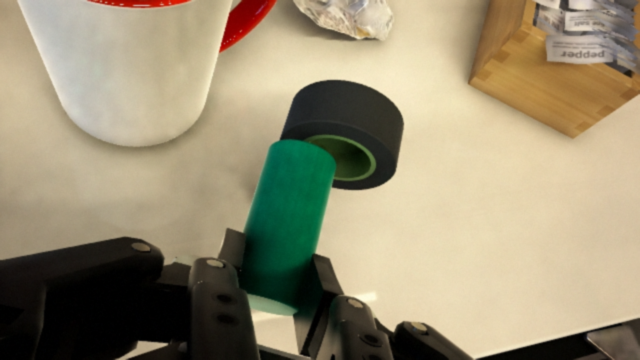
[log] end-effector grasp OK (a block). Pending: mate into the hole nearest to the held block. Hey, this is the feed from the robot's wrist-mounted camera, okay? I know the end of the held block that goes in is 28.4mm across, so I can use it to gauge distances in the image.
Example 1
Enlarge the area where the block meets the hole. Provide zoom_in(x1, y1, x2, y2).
zoom_in(170, 80, 440, 350)
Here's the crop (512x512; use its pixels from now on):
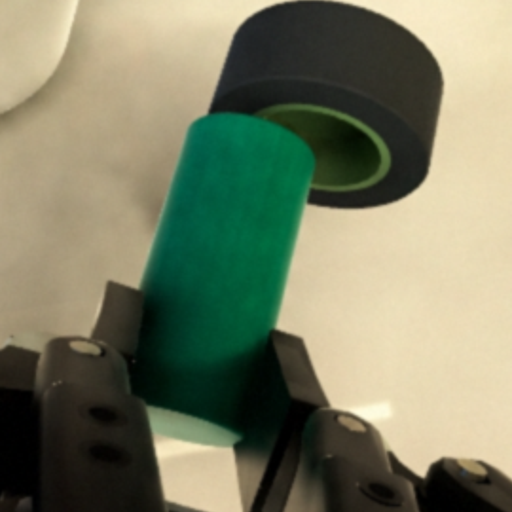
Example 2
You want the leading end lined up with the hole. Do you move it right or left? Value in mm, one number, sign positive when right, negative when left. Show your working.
Leading end at (251, 147), hole at (315, 150)
Gap along the axis ≈ 5.2 mm
Pushed straight in, it lands at (257, 127)
Its miss has a component of 62.2 px left
Scale that way ≈ 4.58 px/mm
Offset = 62.2 / 4.58 = 13.6 mm
Final answer: 13.6
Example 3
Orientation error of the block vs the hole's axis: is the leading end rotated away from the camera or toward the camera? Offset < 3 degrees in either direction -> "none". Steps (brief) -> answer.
If it were straight, the block would be seen about 58° from end-on
It's seen about 62° from end-on
Its rear end leans 62 - 58 = 4° away from the camera, so its leading end points toward the camera
Final answer: toward
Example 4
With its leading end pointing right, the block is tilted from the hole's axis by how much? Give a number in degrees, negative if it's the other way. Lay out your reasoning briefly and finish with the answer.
Leading end at (251, 147)
50 mm back along its center line: (188, 370)
If it were straight, that would be at (186, 365)
The difference has a component of 3.4 px right
At about 5.3 px/mm, that's 3.4 / 5.3 = 0.6 mm
Its rear end leans asin(0.6 / 50) = 1° that way, so its leading end points left
Final answer: -1
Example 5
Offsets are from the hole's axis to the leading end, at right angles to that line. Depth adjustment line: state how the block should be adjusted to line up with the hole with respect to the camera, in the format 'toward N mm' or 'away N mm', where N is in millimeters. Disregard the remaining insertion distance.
away 2.5 mm
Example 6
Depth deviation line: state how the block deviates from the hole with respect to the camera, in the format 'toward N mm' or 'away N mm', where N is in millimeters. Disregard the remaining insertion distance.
toward 2.5 mm
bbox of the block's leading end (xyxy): [187, 110, 316, 180]
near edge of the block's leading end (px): (258, 114)
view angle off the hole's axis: 58 degrees
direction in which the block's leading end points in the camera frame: [0.22, -0.87, 0.44]
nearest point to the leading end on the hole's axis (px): (310, 169)
